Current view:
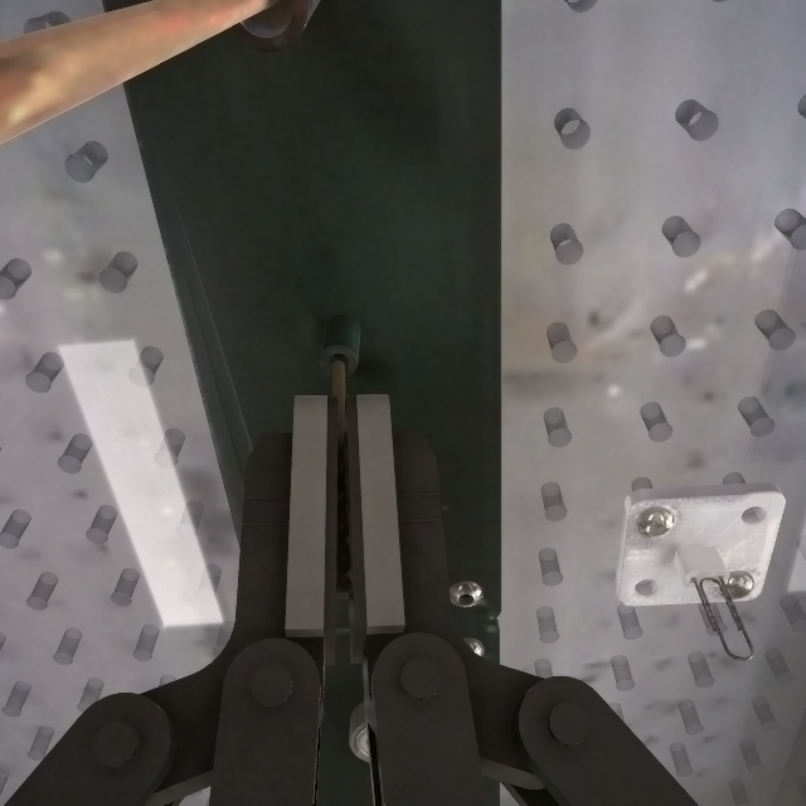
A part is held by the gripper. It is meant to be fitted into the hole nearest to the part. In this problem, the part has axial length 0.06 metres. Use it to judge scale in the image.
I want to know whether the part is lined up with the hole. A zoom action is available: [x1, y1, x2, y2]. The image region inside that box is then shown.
[280, 310, 430, 460]
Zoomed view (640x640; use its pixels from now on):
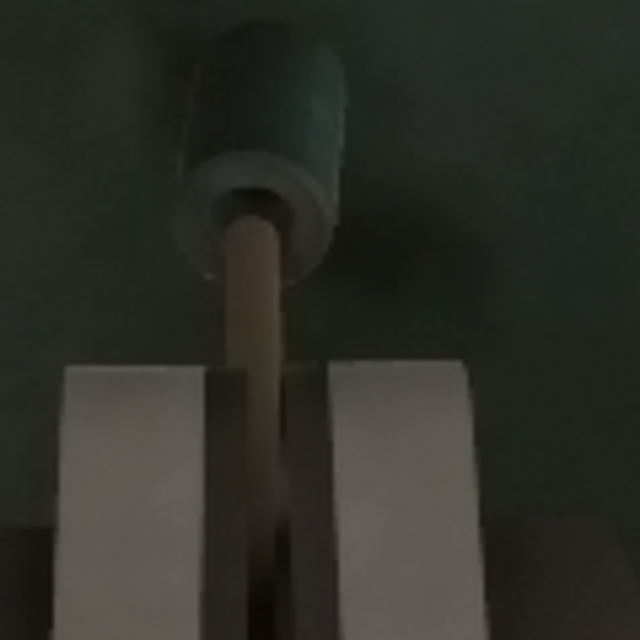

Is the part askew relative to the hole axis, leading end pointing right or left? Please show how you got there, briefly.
Leading end at (251, 236)
30 mm back along its center line: (261, 627)
If it were straight, that would be at (201, 623)
The difference has a component of 60.8 px right
At about 24.82 px/mm, that's 60.8 / 24.82 = 2.4 mm
Its rear end leans asin(2.4 / 30) = 5° that way, so its leading end points left
So: left

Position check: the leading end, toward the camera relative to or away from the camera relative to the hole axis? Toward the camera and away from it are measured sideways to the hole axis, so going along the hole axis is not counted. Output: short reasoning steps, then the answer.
Leading end at (251, 236), hole at (251, 226)
Gap along the axis ≈ 3.5 mm
Pushed straight in, it lands at (256, 198)
Its miss has a component of 28.0 px toward the camera
Scale that way ≈ 17.61 px/mm
Offset = 28.0 / 17.61 = 1.6 mm
So: toward

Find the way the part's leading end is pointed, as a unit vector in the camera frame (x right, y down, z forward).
[-0.08, -0.57, 0.82]
